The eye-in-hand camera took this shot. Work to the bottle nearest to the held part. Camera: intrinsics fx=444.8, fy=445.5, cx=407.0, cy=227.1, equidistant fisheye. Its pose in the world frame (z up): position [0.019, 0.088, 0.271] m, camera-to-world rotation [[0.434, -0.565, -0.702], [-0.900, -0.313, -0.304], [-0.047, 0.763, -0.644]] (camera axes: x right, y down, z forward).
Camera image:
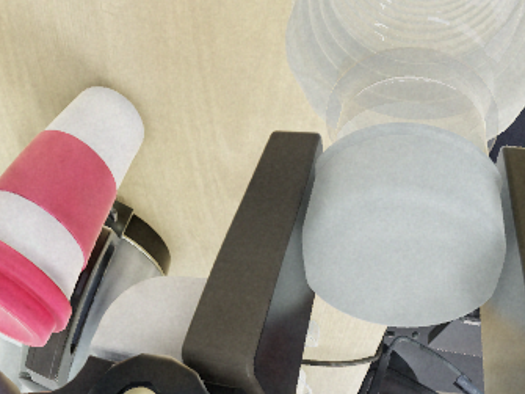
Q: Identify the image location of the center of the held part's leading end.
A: [405, 207]

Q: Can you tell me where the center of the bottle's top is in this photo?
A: [411, 140]

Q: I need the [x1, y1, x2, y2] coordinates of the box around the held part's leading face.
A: [305, 121, 506, 271]

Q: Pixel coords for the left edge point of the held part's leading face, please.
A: [305, 201]

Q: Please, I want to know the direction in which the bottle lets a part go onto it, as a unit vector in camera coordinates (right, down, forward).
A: [0.05, -0.76, 0.64]

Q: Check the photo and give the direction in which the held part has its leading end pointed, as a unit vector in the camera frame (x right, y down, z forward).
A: [0.04, -0.71, 0.70]

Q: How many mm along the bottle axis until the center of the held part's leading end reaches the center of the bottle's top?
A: 16 mm

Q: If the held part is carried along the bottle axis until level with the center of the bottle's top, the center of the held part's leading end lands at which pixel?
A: [409, 140]

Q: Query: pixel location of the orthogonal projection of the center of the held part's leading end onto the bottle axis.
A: [406, 207]

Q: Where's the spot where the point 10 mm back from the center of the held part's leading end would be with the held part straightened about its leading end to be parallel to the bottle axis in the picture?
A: [401, 264]

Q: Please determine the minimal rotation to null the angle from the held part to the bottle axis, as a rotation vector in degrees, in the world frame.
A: [2, -4, 0]

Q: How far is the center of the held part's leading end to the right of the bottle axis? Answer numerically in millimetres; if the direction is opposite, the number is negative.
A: 0

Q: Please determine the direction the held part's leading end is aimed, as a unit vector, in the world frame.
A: [-0.07, -0.03, -1.00]

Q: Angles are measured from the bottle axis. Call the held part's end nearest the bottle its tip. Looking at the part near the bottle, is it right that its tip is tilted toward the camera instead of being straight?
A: No

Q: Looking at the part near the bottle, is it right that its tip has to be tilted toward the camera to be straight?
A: Yes
